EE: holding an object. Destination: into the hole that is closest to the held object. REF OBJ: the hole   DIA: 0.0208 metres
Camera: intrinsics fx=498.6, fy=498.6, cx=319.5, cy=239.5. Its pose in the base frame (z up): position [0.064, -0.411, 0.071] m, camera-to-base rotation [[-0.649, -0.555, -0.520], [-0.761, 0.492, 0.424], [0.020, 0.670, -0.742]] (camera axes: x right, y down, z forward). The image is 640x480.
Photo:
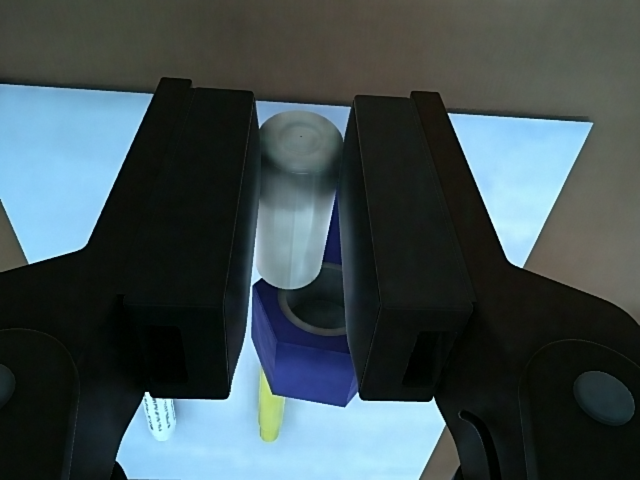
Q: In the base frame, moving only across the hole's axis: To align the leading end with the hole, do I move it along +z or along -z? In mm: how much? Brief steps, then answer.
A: Move right ≈ 10.2 mm, along [-0.72, -0.68, 0.10]
Move to the far side ≈ 4.1 mm, along [-0.07, -0.07, -1.00]
z: 10.2 × 0.1 + 4.1 × -1.0 = -3.1 mm
Answer: -z, 3.1 mm

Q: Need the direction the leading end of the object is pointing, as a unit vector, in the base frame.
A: [-0.67, 0.70, -0.23]

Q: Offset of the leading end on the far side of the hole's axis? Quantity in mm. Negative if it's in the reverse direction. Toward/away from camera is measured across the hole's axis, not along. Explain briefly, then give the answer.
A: Leading end at [288, 261], hole at [326, 296]
Gap along the axis ≈ 14.9 mm
Pushed straight in, it lands at [284, 303]
Its miss has a component of 12.3 px to the near side
Scale that way ≈ 2.99 px/mm
Offset = 12.3 / 2.99 = 4.1 mm
Answer: -4.1

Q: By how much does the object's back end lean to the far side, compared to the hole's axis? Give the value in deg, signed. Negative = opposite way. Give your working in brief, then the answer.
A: If it were straight, the object would be seen about 45° from end-on
It's seen about 32° from end-on
Its back end leans 45 - 32 = 13° to the near side, so its leading end points to the far side
Answer: -13

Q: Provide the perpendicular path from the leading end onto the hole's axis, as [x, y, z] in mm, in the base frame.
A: [-7.7, -7.3, -3.1]

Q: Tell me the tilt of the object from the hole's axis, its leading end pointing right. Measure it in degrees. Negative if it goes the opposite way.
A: -1

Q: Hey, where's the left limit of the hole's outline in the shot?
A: [286, 291]

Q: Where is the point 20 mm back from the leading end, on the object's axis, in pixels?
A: [293, 207]

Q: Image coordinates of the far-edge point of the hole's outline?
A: [328, 267]

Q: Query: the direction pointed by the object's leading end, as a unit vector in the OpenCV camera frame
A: [-0.10, 0.57, 0.82]
